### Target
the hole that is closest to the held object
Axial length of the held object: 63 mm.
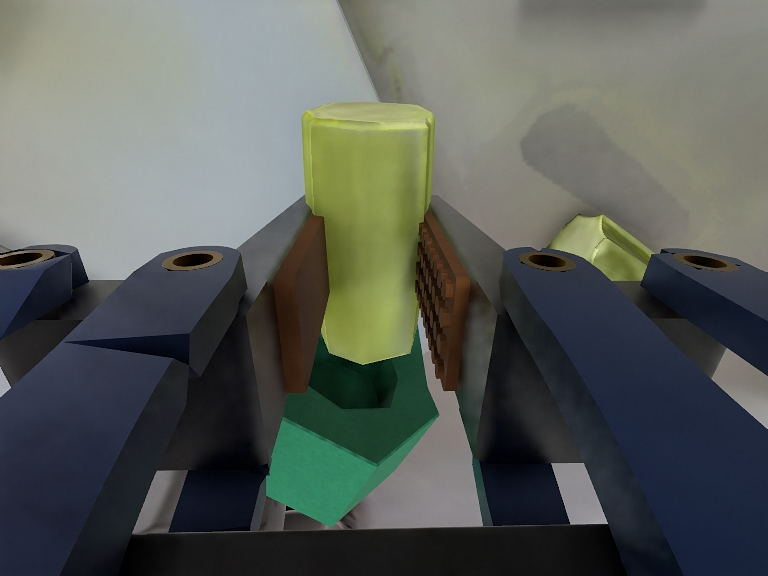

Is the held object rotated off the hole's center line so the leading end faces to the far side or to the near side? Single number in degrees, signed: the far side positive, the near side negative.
9
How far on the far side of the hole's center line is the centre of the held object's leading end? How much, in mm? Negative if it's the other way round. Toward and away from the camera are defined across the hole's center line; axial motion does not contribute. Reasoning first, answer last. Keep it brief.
Leading end at (370, 332), hole at (352, 368)
Gap along the axis ≈ 14.0 mm
Pushed straight in, it lands at (353, 362)
Its miss has a component of 6.4 px to the far side
Scale that way ≈ 2.09 px/mm
Offset = 6.4 / 2.09 = 3.1 mm
Final answer: 3.1
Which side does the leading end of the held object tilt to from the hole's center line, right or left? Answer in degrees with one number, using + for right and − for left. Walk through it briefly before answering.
Leading end at (370, 332)
50 mm back along its center line: (372, 172)
If it were straight, that would be at (450, 188)
The difference has a component of 73.7 px left
At about 4.14 px/mm, that's 73.7 / 4.14 = 17.8 mm
Its tail end leans asin(17.8 / 50) = 21° that way, so its leading end points right
Final answer: 21
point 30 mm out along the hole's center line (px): (391, 299)
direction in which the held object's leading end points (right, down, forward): [-0.03, 0.82, 0.57]
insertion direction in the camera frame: [-0.41, 0.77, 0.49]
